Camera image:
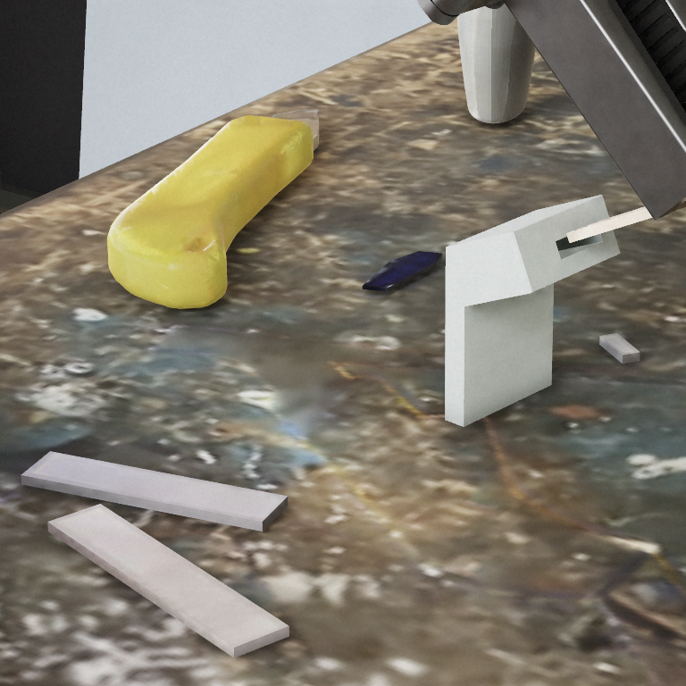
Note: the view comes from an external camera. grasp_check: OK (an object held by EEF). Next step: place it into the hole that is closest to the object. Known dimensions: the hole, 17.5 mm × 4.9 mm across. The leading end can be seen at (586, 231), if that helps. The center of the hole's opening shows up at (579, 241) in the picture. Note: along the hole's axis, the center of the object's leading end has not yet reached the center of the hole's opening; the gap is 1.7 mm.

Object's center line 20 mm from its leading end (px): (641, 214)
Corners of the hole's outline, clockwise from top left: (555, 241), (597, 223), (603, 241), (561, 259)
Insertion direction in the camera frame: [-0.65, 0.13, 0.75]
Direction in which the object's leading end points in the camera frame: [-0.64, 0.19, 0.74]
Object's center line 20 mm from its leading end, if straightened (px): (642, 218)
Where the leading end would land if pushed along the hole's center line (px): (581, 232)
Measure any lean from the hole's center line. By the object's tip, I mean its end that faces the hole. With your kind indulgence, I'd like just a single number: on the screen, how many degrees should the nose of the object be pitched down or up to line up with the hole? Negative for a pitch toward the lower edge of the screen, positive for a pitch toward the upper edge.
+4°
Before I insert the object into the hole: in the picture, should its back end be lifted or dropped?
Dropped
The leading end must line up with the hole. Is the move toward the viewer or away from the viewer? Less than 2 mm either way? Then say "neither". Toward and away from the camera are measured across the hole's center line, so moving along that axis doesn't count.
neither
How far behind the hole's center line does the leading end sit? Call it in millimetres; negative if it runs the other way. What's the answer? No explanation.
2
